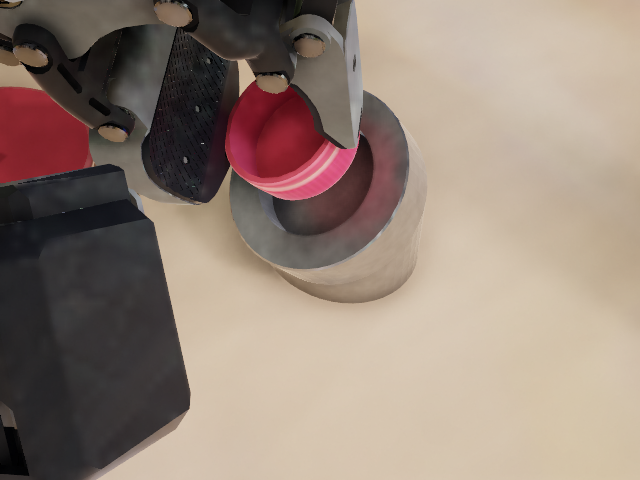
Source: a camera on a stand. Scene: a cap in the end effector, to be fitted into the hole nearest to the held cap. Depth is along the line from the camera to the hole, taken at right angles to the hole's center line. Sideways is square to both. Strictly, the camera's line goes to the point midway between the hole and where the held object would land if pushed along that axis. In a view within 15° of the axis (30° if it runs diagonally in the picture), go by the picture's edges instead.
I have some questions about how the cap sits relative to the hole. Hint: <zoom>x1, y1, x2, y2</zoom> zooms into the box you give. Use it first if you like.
<zoom>140, 10, 460, 330</zoom>
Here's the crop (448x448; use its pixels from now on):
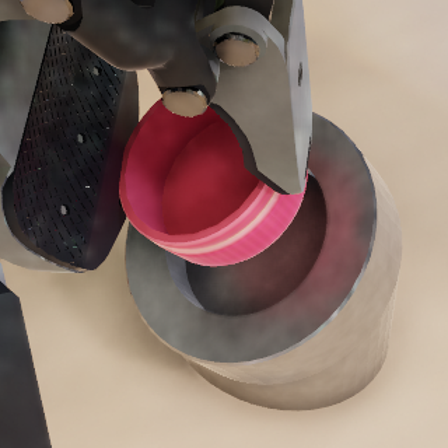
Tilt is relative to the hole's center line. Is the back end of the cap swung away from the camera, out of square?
Yes
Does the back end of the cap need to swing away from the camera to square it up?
No
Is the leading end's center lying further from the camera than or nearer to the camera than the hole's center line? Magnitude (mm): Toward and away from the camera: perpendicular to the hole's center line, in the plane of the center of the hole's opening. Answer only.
further, 5.1 mm
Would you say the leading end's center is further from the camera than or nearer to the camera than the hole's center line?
further
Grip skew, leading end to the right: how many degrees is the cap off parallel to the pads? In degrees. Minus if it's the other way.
0
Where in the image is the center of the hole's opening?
(243, 230)
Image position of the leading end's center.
(234, 189)
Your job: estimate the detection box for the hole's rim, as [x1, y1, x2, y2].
[165, 148, 326, 315]
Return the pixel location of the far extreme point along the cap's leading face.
(185, 149)
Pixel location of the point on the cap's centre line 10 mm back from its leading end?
(212, 171)
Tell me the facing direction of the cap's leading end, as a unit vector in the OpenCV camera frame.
[0.46, 0.31, 0.83]
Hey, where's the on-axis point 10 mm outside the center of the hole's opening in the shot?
(225, 215)
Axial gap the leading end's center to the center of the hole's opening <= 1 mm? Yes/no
no
